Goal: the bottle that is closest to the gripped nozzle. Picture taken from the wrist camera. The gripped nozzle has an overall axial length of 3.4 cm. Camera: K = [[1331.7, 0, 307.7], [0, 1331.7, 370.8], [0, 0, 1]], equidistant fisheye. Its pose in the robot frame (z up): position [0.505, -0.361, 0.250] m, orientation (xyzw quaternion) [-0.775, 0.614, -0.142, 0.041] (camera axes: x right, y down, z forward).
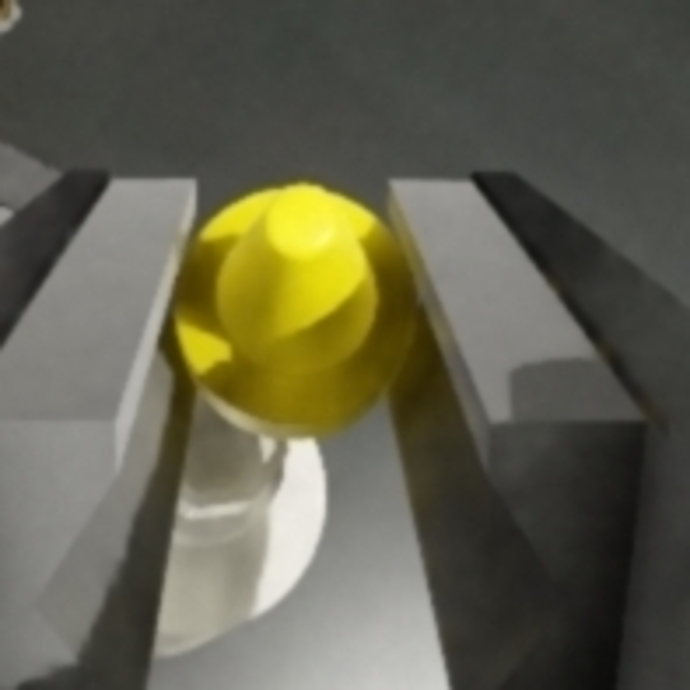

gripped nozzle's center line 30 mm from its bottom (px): [301, 236]
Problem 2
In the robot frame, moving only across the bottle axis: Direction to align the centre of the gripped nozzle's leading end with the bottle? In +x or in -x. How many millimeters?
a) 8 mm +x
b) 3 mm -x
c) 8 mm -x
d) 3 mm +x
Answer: c
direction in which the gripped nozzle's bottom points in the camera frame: [-0.03, 0.18, 0.98]
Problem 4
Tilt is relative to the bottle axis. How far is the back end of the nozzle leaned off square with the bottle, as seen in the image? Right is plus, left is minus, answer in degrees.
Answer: -8°
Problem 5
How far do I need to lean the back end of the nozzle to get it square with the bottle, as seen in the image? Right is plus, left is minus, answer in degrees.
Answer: 8°
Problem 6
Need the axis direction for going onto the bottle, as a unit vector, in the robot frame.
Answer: [0.00, 0.00, -1.00]
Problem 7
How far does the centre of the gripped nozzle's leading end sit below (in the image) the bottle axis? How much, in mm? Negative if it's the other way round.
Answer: -7
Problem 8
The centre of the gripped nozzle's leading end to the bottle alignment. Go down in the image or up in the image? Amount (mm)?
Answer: down, 7 mm
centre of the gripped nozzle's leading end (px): [293, 331]
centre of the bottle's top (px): [213, 431]
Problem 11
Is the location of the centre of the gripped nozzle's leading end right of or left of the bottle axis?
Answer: right
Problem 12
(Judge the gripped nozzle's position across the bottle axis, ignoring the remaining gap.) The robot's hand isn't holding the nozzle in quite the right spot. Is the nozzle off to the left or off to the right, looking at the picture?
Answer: It's off to the right.
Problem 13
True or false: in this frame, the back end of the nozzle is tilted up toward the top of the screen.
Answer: False
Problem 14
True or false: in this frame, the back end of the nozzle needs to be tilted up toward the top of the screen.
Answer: True
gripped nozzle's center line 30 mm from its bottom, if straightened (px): [362, 215]
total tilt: 9°
